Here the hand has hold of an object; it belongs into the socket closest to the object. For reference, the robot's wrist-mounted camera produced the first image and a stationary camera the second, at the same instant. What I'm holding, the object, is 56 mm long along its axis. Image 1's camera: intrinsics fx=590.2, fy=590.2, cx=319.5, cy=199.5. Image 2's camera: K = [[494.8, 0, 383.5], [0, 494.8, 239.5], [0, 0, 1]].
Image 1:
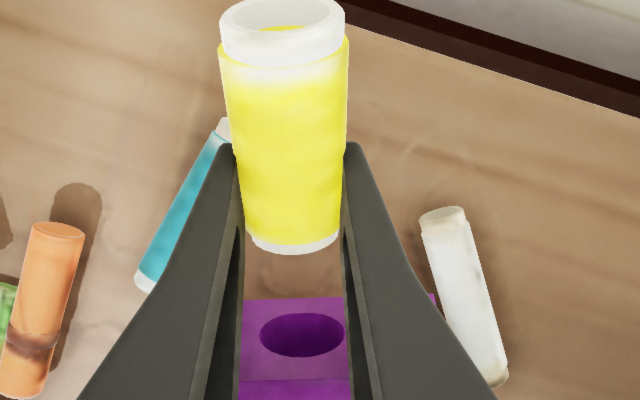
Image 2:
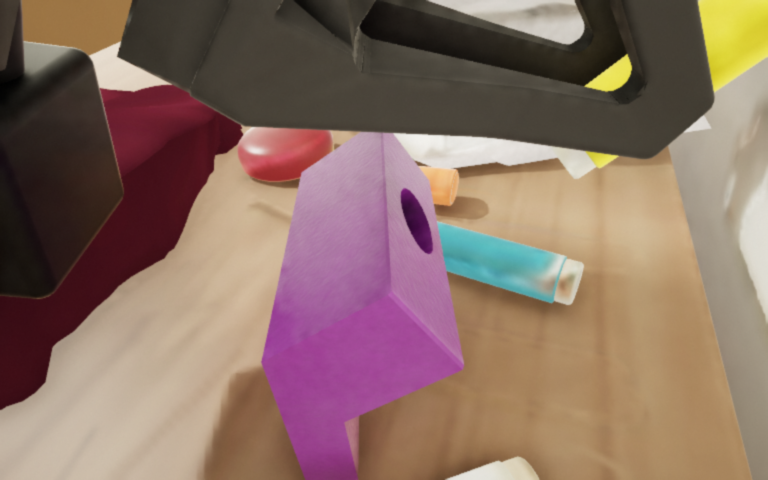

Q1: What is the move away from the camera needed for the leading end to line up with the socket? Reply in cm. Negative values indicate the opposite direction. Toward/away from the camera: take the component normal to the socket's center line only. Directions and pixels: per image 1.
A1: -0.31
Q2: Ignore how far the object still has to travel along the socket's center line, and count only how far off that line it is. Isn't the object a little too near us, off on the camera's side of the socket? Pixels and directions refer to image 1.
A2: No
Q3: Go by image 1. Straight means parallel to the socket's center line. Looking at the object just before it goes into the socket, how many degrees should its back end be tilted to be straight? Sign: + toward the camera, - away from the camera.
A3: -8°
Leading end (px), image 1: (295, 235)
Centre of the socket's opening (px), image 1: (301, 334)
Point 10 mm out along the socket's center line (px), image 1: (299, 310)
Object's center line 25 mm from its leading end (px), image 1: (288, 157)
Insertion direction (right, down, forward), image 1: [0.03, 0.73, 0.68]
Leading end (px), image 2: (553, 153)
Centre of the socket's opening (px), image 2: (416, 219)
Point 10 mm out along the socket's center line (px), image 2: (453, 197)
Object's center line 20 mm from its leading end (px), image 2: (642, 90)
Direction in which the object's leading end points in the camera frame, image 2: [-0.73, 0.55, 0.41]
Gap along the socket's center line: 3.29 cm
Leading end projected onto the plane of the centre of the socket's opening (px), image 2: (423, 228)
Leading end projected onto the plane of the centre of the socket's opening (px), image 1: (302, 324)
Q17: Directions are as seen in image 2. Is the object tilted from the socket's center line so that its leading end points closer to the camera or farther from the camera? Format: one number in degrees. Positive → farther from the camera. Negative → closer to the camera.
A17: 5
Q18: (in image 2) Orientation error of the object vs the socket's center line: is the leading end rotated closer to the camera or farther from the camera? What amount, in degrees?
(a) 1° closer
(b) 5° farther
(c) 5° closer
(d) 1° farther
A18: b
